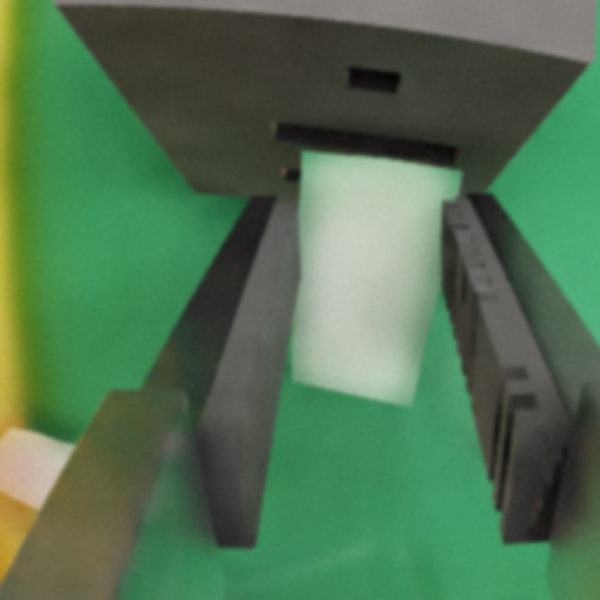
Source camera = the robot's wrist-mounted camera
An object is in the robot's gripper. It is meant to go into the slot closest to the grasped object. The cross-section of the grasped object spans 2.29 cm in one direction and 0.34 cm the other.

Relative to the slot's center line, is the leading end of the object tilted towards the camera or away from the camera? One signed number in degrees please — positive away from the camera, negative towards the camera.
-12
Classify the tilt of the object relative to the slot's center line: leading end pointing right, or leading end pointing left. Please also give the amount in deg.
Right, 1°
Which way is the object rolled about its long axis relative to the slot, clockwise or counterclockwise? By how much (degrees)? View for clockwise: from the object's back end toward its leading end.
Counterclockwise, 7°
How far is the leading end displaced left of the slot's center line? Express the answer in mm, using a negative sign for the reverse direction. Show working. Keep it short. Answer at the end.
Leading end at (382, 159), slot at (365, 143)
Gap along the axis ≈ 3.8 mm
Pushed straight in, it lands at (386, 134)
Its miss has a component of 19.6 px right
Scale that way ≈ 6.82 px/mm
Offset = 19.6 / 6.82 = 2.9 mm
Answer: -2.9
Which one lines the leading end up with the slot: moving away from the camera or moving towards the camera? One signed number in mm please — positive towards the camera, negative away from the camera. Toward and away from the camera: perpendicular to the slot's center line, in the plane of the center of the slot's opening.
-4.8
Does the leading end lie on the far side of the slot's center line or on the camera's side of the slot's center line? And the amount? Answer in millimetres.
Camera's side, 4.8 mm
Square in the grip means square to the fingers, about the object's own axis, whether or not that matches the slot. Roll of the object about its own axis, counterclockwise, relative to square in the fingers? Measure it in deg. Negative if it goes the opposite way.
7
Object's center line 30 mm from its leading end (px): (353, 365)
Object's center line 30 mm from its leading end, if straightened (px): (356, 369)
